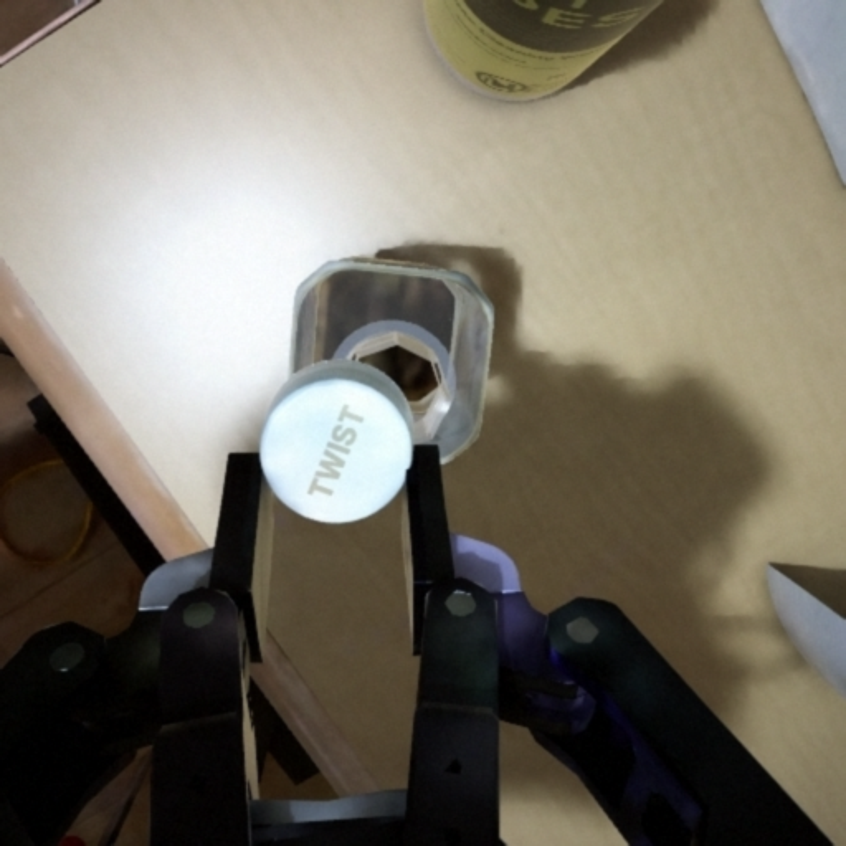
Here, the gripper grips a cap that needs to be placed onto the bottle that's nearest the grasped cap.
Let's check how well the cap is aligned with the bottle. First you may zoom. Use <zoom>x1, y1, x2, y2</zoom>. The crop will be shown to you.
<zoom>200, 270, 540, 610</zoom>
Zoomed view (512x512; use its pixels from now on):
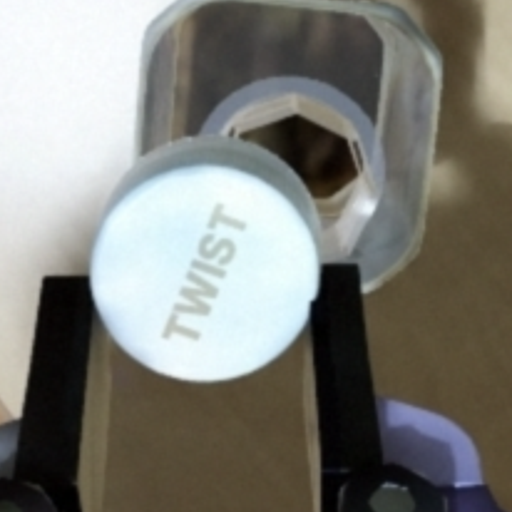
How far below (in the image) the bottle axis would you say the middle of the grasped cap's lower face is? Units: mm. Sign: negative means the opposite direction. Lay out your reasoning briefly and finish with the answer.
Leading end at (211, 242), bottle at (291, 191)
Gap along the axis ≈ 9.9 mm
Pushed straight on, it lands at (213, 229)
Its miss has a component of 36.7 px toward the bottom of the picture
Scale that way ≈ 6.4 px/mm
Offset = 36.7 / 6.4 = 5.7 mm
Final answer: 5.7
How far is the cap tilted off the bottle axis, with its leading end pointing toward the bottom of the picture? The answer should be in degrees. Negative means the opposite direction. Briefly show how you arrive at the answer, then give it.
Leading end at (211, 242)
20 mm back along its center line: (204, 274)
If it were straight, that would be at (205, 274)
The difference has a component of 0.1 px toward the bottom of the picture
At about 7.47 px/mm, that's 0.1 / 7.47 = 0.0 mm
Its tail end leans asin(0.0 / 20) = 0° that way
Final answer: 0
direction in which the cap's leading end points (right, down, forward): [-0.05, -0.20, 0.98]
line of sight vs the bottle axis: 10 degrees
